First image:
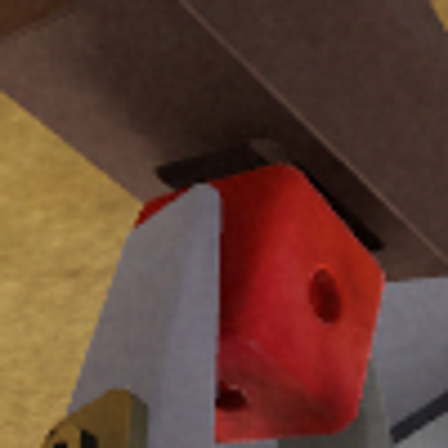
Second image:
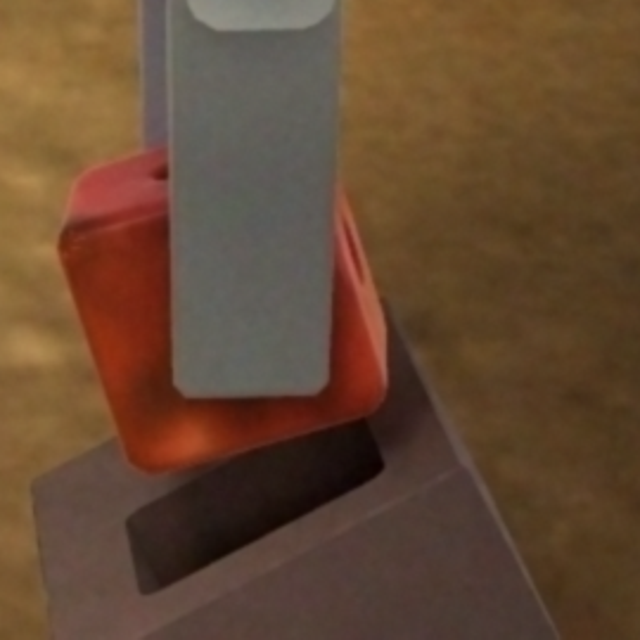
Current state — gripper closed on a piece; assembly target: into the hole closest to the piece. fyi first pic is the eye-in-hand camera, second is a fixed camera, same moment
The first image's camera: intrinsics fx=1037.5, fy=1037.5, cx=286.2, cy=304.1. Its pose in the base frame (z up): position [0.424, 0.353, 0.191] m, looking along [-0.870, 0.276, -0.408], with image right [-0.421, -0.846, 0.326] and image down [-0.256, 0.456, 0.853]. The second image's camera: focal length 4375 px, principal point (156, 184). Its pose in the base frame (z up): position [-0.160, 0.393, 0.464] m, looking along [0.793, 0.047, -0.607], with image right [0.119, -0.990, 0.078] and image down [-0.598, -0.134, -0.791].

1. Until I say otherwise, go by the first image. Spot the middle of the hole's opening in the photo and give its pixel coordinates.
(267, 208)
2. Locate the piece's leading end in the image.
(266, 233)
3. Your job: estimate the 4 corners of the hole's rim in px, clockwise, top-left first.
(146, 169), (270, 136), (390, 249), (264, 266)
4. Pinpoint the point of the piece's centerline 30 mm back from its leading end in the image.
(225, 376)
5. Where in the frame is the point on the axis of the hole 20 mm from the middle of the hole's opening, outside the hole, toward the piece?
(229, 299)
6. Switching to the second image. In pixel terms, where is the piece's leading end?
(265, 411)
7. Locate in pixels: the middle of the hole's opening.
(251, 494)
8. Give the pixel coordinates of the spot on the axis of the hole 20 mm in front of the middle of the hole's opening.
(179, 362)
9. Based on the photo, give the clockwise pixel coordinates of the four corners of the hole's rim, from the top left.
(123, 516), (356, 394), (387, 471), (140, 600)
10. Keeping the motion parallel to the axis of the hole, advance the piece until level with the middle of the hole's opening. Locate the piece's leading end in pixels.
(294, 465)
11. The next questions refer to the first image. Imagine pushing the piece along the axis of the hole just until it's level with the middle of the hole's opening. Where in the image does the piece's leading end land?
(282, 196)
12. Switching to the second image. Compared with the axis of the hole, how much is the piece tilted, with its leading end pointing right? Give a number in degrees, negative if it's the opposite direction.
-10
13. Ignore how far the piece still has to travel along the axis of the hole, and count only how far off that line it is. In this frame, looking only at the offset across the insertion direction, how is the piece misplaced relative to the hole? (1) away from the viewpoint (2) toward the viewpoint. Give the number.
1
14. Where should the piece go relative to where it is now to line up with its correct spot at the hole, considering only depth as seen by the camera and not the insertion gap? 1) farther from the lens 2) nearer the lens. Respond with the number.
2
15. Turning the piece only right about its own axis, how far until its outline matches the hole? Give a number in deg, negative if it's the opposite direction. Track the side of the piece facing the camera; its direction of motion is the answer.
7
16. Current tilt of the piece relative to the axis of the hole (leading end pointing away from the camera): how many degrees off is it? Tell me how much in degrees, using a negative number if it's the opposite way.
0
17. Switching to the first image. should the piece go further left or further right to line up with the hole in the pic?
further left
